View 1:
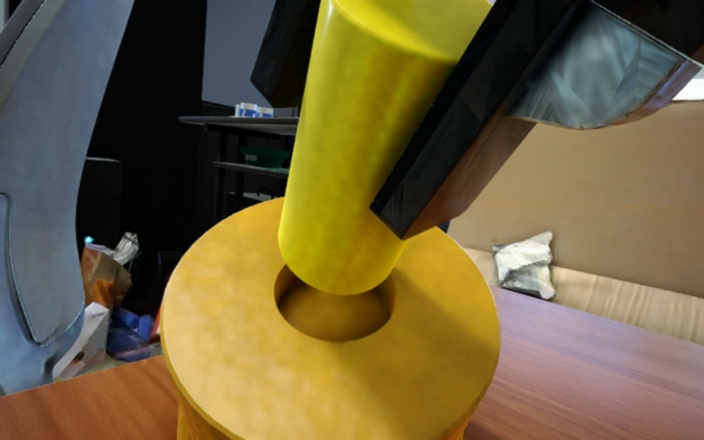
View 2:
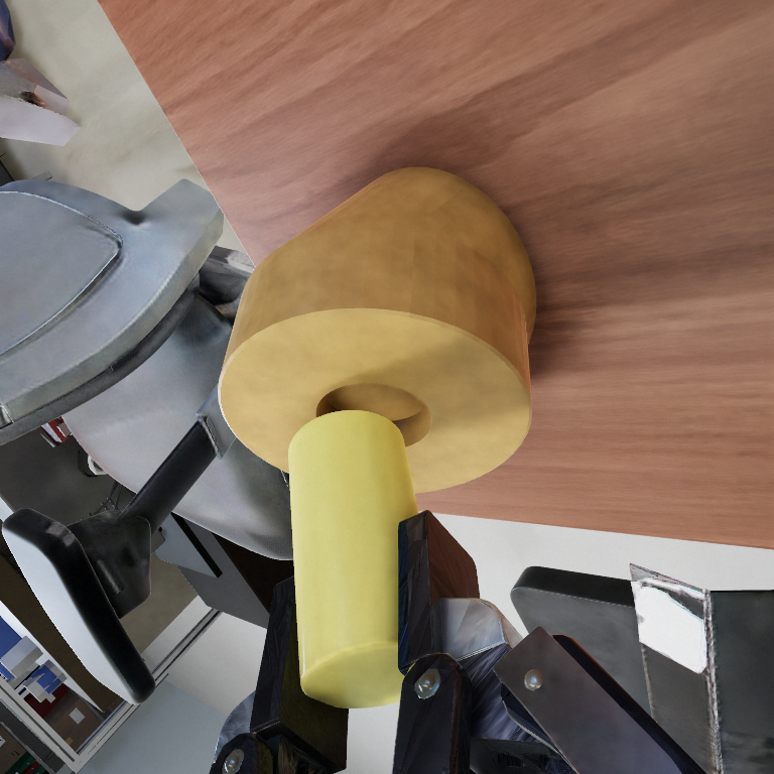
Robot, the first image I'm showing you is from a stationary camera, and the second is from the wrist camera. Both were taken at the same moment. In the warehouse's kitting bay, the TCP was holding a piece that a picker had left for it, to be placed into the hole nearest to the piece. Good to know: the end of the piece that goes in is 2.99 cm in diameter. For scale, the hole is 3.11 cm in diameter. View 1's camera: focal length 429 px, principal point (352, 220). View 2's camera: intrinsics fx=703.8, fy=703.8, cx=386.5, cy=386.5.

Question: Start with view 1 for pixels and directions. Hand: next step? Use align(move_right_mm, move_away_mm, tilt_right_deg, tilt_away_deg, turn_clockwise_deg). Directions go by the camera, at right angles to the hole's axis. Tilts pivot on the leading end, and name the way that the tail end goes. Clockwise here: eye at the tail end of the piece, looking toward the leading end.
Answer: align(0.8, -6.3, -10, 10, 0)
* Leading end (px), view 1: (337, 242)
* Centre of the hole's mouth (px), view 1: (336, 289)
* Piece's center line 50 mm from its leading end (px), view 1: (407, 65)
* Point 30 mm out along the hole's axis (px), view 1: (346, 193)
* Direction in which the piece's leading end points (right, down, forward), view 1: [-0.25, 0.62, 0.75]
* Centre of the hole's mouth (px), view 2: (373, 419)
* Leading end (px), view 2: (346, 448)
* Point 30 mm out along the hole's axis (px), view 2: (364, 520)
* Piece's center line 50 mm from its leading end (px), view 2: (370, 630)
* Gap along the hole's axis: 10.1 mm
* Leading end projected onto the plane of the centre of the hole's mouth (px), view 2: (350, 416)
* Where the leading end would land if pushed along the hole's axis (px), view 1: (335, 270)
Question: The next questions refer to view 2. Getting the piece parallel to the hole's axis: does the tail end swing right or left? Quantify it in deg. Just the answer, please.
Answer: Left, 11°
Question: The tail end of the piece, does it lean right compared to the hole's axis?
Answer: Yes
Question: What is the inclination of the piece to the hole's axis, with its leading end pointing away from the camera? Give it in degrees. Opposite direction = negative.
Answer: +9
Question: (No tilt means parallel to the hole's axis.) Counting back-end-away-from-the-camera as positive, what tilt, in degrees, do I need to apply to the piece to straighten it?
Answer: 9 degrees
